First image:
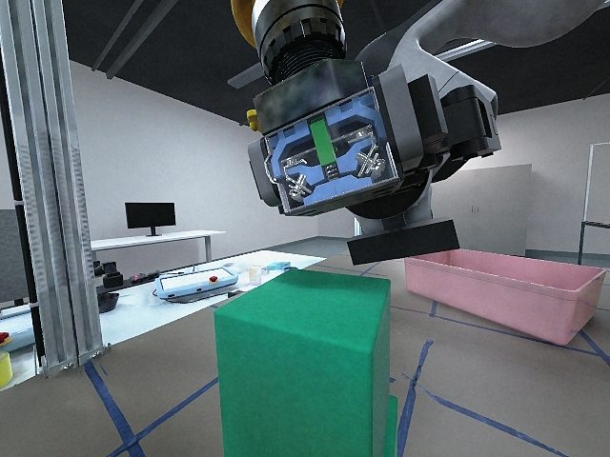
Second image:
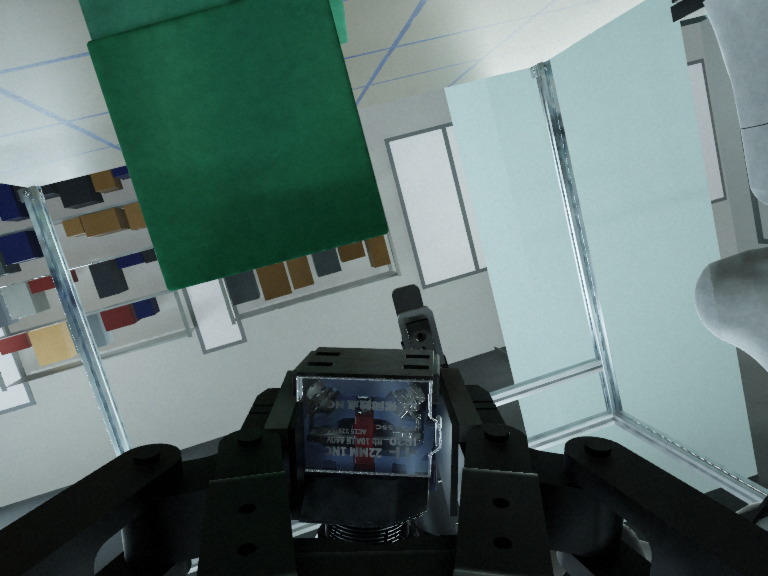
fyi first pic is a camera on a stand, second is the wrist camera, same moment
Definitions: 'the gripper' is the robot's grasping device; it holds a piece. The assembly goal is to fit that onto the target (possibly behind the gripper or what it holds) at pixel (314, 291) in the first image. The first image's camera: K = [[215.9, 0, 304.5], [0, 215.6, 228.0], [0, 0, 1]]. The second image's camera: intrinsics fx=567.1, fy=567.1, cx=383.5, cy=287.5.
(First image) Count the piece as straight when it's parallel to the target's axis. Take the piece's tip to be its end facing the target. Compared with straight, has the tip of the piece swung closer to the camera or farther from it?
closer
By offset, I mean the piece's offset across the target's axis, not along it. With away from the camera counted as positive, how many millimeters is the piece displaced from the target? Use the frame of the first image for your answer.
-3 mm
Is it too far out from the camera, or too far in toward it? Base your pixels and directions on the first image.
Too far in toward the camera, 3 mm.
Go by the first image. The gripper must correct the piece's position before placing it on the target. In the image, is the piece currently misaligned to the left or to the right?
To the right
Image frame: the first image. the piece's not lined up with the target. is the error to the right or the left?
to the right
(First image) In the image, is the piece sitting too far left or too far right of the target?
Right
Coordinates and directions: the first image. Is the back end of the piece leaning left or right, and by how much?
Left, 14°
